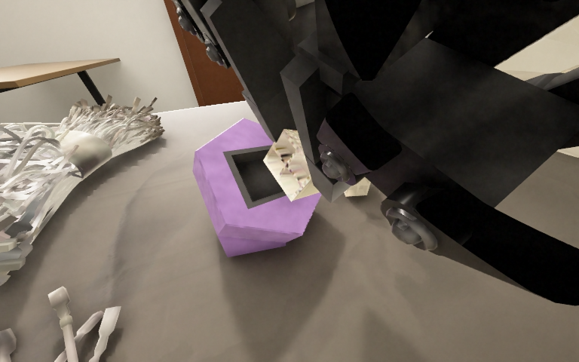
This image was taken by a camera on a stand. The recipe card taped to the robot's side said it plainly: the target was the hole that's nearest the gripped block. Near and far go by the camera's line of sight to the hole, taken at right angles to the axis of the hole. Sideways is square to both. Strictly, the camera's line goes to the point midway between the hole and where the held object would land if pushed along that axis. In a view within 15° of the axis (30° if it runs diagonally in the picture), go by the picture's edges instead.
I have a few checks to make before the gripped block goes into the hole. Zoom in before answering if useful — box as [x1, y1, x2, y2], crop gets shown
[190, 100, 380, 290]
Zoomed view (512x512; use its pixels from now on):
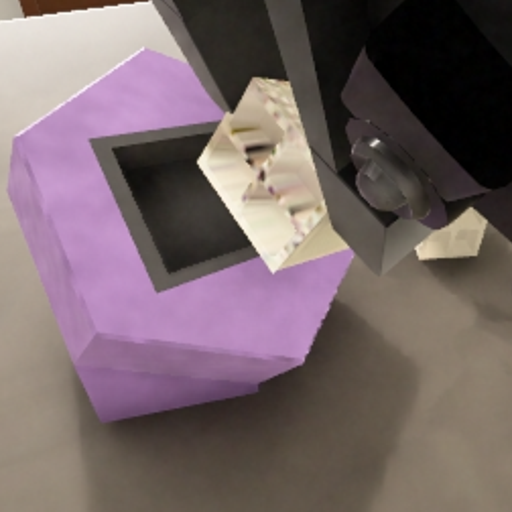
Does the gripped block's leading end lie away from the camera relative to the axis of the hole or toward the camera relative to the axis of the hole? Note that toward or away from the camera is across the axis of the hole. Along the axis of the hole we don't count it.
toward
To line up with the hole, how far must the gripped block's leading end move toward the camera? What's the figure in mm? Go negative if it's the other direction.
-6
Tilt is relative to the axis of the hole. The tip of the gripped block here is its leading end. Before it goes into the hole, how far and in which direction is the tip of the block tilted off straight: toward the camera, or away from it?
15° toward the camera
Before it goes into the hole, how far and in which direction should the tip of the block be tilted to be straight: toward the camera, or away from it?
15° away from the camera
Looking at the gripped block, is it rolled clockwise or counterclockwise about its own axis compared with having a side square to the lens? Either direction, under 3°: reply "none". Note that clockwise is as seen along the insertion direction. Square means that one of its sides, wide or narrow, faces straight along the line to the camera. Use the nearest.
clockwise
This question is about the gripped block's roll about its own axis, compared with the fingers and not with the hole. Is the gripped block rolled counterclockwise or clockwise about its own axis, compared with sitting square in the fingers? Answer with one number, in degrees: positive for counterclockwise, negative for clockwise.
-1
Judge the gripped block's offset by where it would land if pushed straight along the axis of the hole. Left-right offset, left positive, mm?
-10 mm
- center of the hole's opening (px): (217, 189)
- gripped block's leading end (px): (297, 204)
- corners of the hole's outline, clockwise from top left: (110, 147), (254, 125), (309, 225), (168, 273)
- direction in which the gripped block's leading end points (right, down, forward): [-0.50, 0.64, 0.58]
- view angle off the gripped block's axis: 58°
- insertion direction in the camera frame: [-0.46, 0.46, 0.76]
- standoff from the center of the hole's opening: 17 mm
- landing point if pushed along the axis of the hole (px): (244, 253)
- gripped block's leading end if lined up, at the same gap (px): (262, 131)
